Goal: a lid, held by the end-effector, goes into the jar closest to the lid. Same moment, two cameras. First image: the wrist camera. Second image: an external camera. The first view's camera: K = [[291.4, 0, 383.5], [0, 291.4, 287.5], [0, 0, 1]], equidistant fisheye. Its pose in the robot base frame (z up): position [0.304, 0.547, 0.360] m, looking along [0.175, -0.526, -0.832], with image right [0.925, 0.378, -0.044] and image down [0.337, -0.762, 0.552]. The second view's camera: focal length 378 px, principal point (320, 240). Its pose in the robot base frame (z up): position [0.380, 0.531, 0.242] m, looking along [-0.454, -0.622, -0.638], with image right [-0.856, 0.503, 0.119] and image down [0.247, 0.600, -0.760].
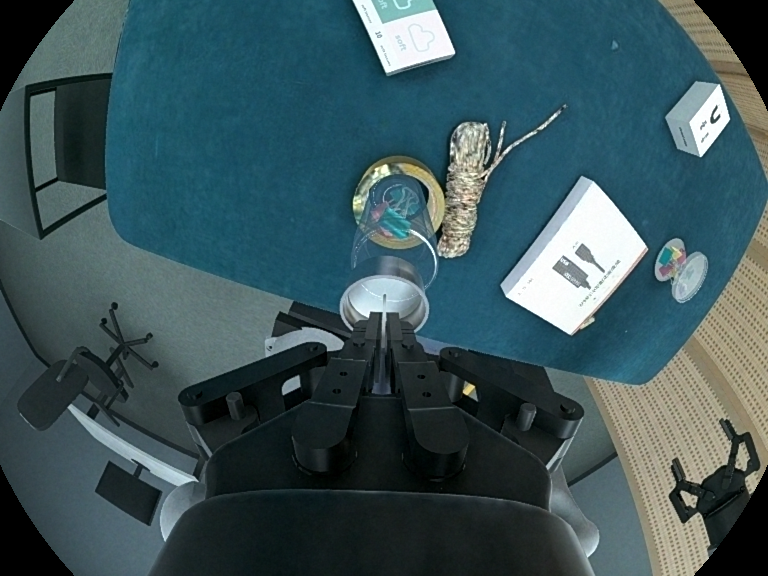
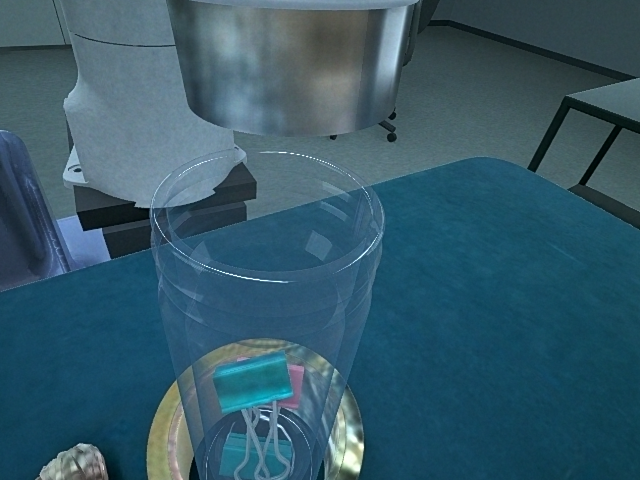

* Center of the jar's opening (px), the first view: (394, 267)
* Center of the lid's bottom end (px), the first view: (385, 287)
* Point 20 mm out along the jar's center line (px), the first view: (394, 282)
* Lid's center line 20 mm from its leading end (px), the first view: (384, 309)
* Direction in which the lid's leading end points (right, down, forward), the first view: [0.02, -0.62, 0.78]
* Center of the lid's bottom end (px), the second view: (293, 96)
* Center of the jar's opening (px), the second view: (273, 198)
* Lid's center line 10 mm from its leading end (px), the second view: (292, 50)
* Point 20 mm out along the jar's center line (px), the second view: (276, 127)
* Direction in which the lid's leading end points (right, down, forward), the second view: [-0.04, 0.79, 0.61]
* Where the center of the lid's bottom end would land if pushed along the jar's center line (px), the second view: (286, 190)
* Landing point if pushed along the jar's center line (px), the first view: (386, 267)
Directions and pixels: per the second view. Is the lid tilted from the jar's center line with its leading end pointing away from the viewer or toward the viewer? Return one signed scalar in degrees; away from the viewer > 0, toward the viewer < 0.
-2
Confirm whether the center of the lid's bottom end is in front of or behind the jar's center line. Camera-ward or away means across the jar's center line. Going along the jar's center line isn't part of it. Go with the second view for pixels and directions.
Behind
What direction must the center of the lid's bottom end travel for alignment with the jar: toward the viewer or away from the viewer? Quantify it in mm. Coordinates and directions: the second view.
4.5 mm toward
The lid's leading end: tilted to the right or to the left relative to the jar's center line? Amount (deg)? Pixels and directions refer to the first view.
1° left
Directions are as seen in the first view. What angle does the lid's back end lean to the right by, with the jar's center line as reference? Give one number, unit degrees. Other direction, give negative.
1
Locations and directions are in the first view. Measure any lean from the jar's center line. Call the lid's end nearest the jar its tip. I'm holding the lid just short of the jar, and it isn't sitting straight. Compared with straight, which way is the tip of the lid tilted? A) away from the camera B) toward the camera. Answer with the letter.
B
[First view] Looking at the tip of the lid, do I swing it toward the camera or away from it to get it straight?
Away
